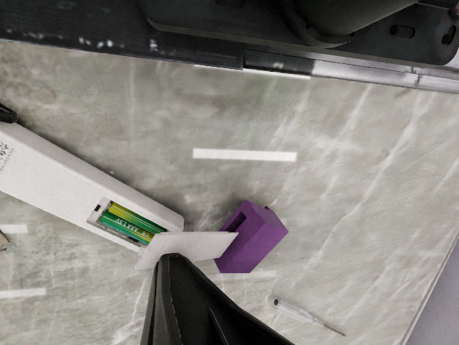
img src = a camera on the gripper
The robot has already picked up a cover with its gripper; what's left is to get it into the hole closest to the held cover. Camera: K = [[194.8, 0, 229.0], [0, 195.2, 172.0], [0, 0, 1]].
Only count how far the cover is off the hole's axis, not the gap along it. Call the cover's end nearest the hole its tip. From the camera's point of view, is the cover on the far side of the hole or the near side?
The near side
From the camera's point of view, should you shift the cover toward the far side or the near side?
The far side
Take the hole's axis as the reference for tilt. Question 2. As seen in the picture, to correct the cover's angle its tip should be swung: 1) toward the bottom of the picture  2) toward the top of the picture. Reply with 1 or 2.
1
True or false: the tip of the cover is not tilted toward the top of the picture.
False
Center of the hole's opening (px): (231, 228)
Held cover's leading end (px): (229, 244)
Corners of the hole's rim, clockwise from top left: (241, 211), (246, 217), (222, 245), (218, 238)
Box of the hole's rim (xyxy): [218, 211, 246, 245]
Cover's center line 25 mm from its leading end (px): (202, 247)
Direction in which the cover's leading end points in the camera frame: [0.65, 0.21, 0.73]
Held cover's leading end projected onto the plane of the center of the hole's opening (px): (231, 245)
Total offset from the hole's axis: 11.6 mm
